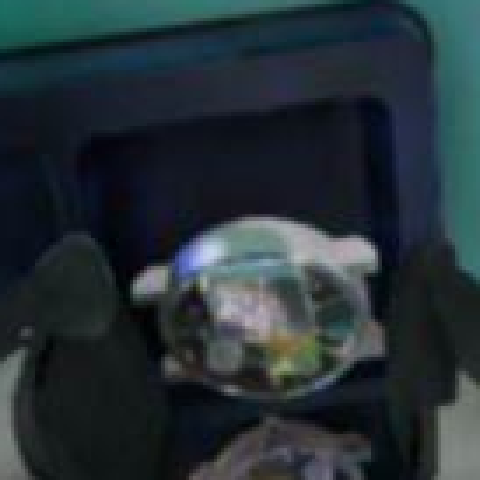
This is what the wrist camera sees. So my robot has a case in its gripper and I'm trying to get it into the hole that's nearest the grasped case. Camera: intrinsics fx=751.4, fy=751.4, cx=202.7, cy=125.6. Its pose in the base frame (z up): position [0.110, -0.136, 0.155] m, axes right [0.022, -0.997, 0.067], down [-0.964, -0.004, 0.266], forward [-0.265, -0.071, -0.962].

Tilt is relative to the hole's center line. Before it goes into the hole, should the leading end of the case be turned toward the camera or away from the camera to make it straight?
away
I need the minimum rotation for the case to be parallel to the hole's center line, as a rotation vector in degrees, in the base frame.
[6, 16, 0]
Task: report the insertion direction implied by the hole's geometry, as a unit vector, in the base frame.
[0.00, 0.00, -1.00]
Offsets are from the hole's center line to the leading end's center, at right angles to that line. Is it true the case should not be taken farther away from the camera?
No
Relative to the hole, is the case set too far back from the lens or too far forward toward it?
Too far forward toward the lens, 1.2 mm.
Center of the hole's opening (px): (250, 263)
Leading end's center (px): (262, 291)
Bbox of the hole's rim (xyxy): [71, 91, 408, 418]
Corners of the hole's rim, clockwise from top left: (71, 138), (388, 91), (408, 372), (125, 418)
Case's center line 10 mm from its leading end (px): (263, 332)
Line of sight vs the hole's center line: 27 degrees
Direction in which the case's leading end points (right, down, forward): [0.05, -0.52, 0.86]
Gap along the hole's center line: 14.7 mm
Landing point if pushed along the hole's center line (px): (252, 256)
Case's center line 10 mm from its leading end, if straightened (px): (270, 319)
